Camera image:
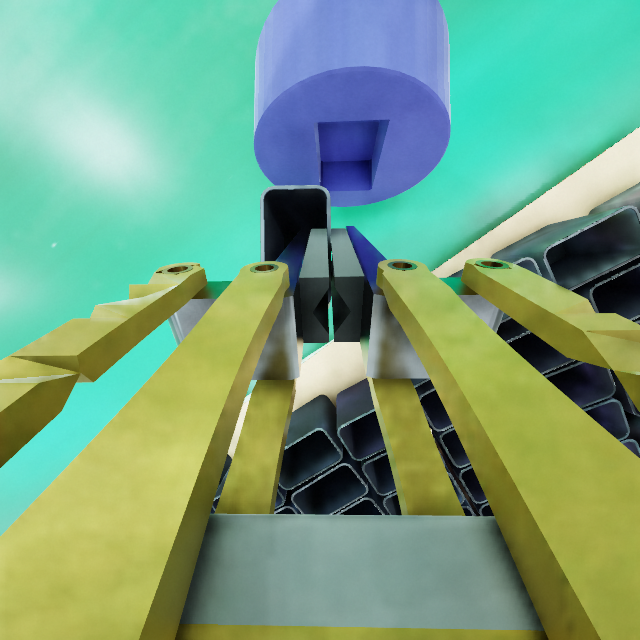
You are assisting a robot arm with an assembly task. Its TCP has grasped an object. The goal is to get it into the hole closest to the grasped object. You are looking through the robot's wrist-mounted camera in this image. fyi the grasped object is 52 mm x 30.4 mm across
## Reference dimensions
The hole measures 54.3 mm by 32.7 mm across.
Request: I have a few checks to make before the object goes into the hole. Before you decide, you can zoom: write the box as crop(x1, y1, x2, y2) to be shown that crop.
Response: crop(140, 0, 500, 360)
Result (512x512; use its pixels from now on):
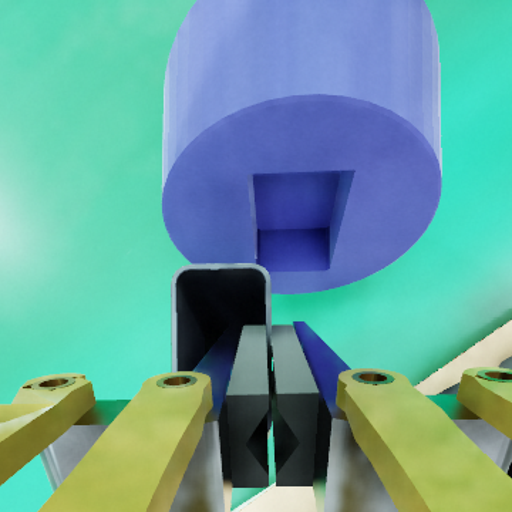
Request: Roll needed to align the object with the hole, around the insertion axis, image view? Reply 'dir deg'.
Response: ccw 2
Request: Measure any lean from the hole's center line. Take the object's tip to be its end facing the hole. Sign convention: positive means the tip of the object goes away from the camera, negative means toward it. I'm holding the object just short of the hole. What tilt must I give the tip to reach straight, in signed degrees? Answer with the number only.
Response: 2
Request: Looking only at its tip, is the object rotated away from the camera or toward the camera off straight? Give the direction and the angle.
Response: Toward the camera, 2°
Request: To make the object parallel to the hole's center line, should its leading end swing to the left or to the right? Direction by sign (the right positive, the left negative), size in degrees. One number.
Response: +1
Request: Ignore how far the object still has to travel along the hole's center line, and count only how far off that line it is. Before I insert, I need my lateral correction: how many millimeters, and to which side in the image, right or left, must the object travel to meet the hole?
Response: 24.9 mm, right
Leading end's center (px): [229, 301]
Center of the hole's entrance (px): [295, 231]
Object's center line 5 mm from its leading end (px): [229, 314]
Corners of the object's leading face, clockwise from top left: [177, 264], [263, 262], [264, 326], [205, 327]
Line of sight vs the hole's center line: 56°
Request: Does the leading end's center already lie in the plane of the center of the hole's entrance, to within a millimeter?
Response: No
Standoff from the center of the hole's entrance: 27.1 mm
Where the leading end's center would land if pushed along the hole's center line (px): [229, 230]
